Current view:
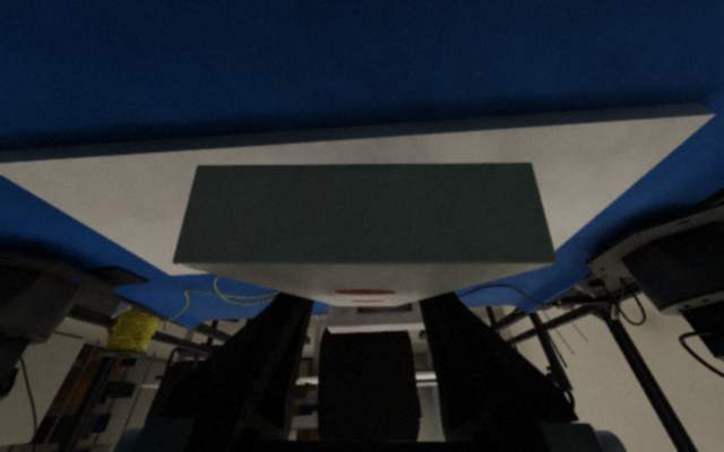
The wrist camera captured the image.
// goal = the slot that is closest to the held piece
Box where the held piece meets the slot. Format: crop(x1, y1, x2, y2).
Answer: crop(220, 100, 490, 370)
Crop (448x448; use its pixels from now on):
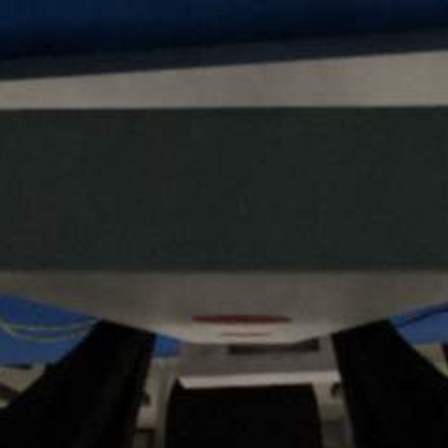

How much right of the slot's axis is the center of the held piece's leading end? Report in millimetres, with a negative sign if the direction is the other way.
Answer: -17.2

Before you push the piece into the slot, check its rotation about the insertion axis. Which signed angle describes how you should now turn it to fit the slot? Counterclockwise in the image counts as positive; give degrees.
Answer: +2.4°

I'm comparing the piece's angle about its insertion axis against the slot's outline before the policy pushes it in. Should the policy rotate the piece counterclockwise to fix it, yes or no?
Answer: Yes.

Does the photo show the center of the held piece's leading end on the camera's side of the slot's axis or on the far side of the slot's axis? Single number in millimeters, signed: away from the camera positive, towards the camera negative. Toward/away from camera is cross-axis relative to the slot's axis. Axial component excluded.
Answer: -4.6

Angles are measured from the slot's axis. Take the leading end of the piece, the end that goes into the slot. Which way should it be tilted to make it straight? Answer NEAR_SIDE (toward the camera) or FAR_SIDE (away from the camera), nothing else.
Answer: NEAR_SIDE

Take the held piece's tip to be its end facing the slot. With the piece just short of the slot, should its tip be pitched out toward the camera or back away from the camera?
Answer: Out toward the camera

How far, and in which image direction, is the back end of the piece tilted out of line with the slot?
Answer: 1.7° to the right
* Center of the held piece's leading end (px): [244, 328]
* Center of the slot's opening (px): [272, 336]
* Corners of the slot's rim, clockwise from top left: [226, 323], [315, 319], [320, 351], [226, 355]
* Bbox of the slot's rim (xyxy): [226, 319, 320, 355]
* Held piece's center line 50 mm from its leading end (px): [243, 322]
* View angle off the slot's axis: 18.0°
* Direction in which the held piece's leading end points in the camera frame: [0.02, 0.33, 0.94]
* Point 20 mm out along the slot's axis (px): [273, 326]

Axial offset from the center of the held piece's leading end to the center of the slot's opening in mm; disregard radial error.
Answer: Unclear at this size: about 12 to 41 mm. A closer look would help.
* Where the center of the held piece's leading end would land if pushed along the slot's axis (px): [244, 342]
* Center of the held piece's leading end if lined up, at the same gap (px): [273, 322]
